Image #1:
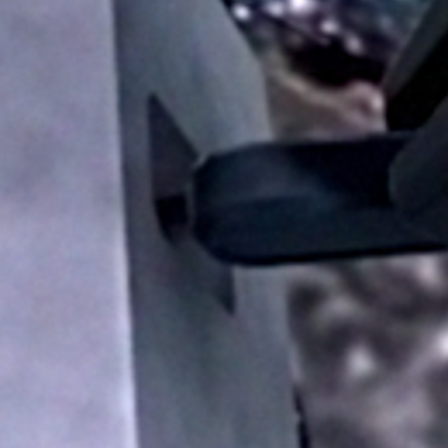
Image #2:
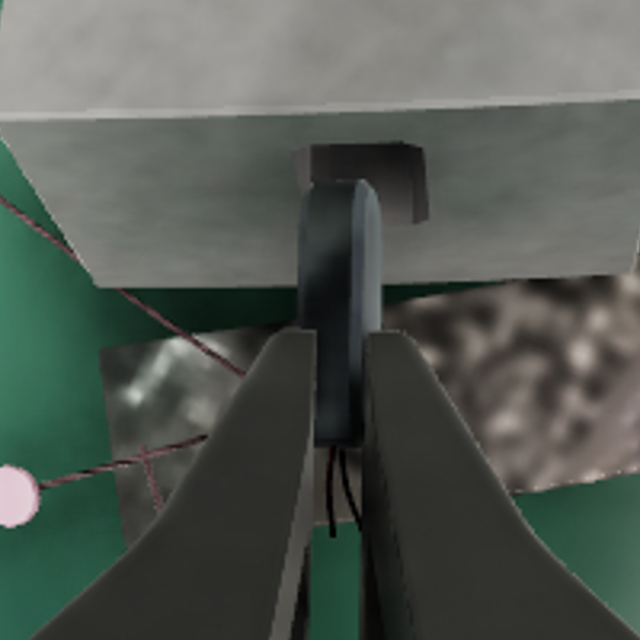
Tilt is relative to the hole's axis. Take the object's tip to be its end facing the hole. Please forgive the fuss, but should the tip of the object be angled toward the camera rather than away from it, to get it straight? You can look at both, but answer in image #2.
No
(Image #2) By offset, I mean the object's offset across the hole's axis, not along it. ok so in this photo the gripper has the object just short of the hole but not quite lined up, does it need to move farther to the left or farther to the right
farther to the right
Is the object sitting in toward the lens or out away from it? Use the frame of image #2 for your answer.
in
